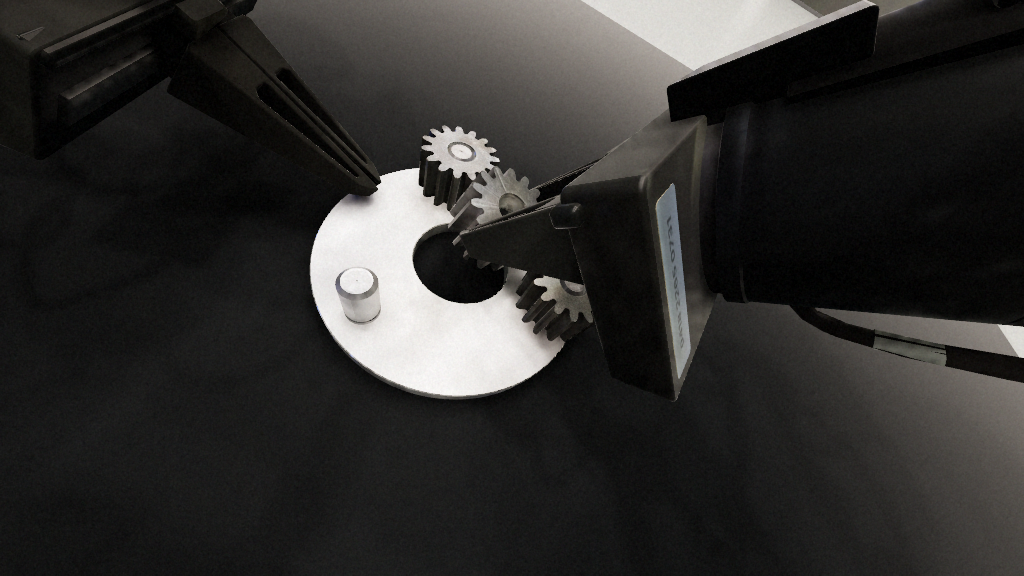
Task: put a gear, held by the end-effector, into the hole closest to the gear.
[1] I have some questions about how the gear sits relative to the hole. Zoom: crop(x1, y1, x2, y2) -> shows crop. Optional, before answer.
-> crop(390, 110, 600, 320)
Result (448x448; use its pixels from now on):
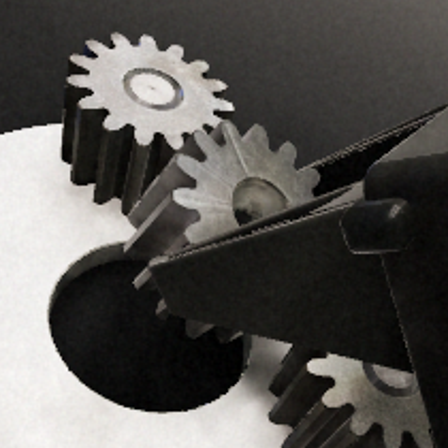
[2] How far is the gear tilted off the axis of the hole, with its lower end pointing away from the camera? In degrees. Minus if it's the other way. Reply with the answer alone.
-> +9
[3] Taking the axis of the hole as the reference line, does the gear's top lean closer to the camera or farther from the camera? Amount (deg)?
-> Closer, 9°
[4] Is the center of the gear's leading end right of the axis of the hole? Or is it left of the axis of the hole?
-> Right
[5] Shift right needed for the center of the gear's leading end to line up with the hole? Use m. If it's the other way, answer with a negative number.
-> -0.007
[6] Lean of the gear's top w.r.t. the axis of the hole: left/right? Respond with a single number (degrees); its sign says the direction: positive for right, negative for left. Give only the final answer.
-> +16
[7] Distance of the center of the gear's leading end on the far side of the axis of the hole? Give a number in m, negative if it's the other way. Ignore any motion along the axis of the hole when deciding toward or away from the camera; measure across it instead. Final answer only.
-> +0.013
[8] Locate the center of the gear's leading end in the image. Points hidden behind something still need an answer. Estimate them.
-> [206, 259]
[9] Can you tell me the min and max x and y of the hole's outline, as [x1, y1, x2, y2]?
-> [48, 241, 251, 412]
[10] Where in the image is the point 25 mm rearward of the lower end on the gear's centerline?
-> [260, 213]
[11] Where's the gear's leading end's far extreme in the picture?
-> [231, 195]
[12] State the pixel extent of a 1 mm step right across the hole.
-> 4.1
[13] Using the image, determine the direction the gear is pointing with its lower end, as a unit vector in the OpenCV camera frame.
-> [-0.53, 0.24, 0.81]
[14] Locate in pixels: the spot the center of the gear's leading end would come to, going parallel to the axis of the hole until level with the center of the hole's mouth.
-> [194, 290]
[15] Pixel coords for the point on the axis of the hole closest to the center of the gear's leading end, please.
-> [165, 290]
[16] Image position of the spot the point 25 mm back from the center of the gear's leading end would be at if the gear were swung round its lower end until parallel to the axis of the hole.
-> [235, 185]
